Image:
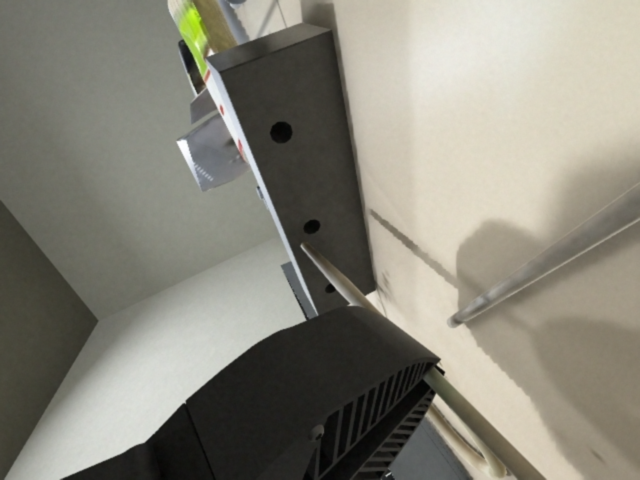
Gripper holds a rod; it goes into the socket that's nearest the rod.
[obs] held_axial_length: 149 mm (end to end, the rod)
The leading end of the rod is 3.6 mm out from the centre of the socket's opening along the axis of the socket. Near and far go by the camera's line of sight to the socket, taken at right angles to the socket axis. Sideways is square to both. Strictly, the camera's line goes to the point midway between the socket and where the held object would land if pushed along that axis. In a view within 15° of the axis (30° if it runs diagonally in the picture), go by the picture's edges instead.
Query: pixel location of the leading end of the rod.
[304, 245]
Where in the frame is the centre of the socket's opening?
[312, 227]
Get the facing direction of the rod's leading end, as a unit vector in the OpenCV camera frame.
[-0.47, -0.44, 0.77]
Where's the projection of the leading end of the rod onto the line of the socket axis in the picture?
[314, 230]
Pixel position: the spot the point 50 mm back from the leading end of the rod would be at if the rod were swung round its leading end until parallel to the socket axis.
[351, 318]
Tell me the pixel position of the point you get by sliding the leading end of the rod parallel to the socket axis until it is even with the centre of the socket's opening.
[301, 240]
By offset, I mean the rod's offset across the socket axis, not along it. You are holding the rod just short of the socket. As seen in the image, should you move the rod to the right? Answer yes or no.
Yes
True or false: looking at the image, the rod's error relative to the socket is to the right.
False
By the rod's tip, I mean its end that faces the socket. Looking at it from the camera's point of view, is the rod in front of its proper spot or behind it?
behind
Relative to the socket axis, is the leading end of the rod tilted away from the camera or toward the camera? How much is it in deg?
Away, 5°
